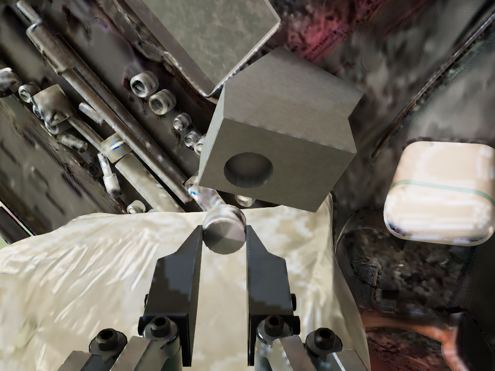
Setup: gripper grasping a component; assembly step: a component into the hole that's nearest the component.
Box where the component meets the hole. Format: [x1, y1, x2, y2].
[140, 110, 320, 290]
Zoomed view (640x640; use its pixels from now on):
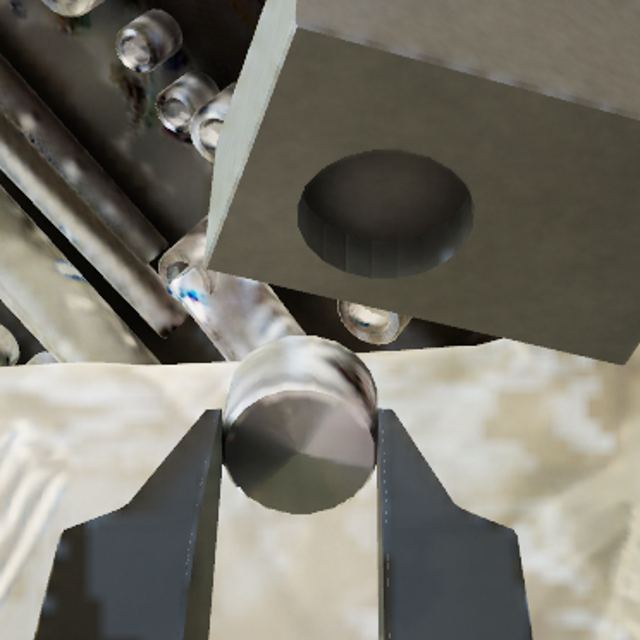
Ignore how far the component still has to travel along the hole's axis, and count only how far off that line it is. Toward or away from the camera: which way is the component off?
Away from the camera
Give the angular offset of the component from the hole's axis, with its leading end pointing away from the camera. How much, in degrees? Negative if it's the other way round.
18
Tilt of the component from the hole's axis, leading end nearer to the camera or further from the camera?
further
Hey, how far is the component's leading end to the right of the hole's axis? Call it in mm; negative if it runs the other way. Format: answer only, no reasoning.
-10.0
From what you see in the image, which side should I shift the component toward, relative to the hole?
The right
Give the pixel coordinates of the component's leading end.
(302, 397)
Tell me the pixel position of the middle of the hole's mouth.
(385, 216)
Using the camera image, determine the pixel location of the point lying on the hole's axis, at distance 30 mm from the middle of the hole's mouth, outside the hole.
(387, 396)
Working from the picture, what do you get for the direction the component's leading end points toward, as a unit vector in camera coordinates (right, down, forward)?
[-0.02, -0.46, 0.89]
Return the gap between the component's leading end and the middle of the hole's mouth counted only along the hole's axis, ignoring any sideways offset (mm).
24.1
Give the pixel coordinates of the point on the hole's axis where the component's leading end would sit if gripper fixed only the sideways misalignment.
(387, 357)
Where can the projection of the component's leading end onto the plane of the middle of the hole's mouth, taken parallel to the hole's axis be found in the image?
(308, 257)
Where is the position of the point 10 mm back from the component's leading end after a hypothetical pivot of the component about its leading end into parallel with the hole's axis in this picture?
(299, 463)
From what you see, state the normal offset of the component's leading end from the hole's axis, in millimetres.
12.5
